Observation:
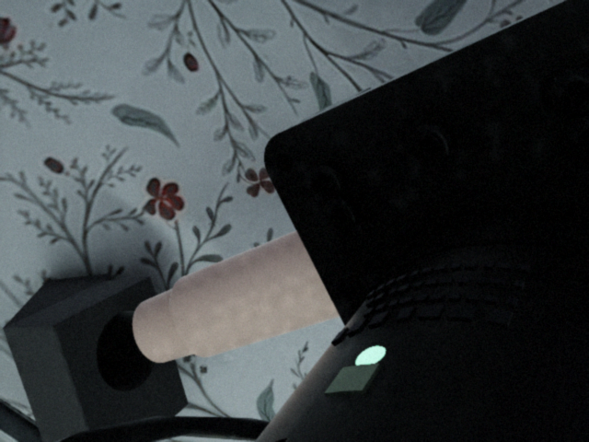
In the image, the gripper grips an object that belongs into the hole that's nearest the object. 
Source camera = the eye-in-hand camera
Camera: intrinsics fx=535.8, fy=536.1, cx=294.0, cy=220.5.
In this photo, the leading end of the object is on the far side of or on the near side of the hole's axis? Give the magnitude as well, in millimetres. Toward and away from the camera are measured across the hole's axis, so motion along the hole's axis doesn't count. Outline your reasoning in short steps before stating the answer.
Leading end at (153, 331), hole at (128, 350)
Gap along the axis ≈ 19.4 mm
Pushed straight in, it lands at (118, 332)
Its miss has a component of 10.8 px to the near side
Scale that way ≈ 1.93 px/mm
Offset = 10.8 / 1.93 = 5.6 mm
=> near side, 5.6 mm
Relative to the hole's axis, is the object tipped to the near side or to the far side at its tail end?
far side
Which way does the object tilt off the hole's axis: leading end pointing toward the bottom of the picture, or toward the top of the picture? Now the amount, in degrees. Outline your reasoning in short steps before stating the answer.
Leading end at (153, 331)
50 mm back along its center line: (263, 292)
If it were straight, that would be at (260, 328)
The difference has a component of 36.5 px toward the top of the picture
At about 2.93 px/mm, that's 36.5 / 2.93 = 12.5 mm
Its tail end leans asin(12.5 / 50) = 14° that way, so its leading end points toward the bottom of the picture
=> down, 14°
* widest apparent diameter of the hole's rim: 81 px
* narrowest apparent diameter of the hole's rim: 60 px
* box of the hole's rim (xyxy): [96, 311, 157, 391]
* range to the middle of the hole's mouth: 23.6 cm
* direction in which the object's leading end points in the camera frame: [-0.87, 0.35, 0.35]
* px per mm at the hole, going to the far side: 1.9
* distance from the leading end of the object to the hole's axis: 9.1 mm
